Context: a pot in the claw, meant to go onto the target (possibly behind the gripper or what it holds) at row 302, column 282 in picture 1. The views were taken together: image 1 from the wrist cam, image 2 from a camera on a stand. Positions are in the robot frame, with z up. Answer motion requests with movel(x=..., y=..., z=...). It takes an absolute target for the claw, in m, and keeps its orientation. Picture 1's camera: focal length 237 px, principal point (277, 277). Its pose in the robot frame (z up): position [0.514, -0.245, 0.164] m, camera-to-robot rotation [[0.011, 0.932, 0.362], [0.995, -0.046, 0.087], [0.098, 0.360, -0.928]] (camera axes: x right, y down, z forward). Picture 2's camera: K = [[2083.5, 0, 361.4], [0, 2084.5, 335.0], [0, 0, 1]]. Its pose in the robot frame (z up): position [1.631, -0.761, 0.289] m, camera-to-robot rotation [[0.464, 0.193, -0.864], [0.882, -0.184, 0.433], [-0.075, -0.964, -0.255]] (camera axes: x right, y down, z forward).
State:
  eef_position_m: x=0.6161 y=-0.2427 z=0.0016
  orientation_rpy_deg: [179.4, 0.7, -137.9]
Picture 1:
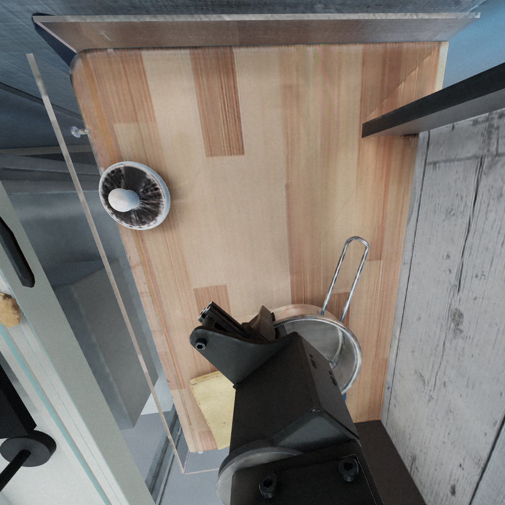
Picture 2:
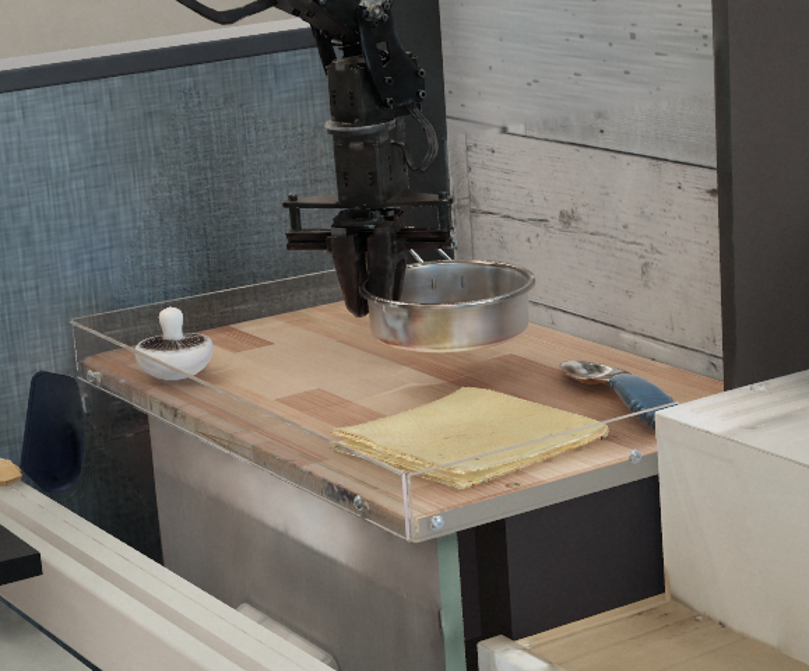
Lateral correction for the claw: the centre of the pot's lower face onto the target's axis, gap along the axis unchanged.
movel(x=0.5885, y=-0.2504, z=0.0016)
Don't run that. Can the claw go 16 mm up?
movel(x=0.6161, y=-0.2427, z=0.0176)
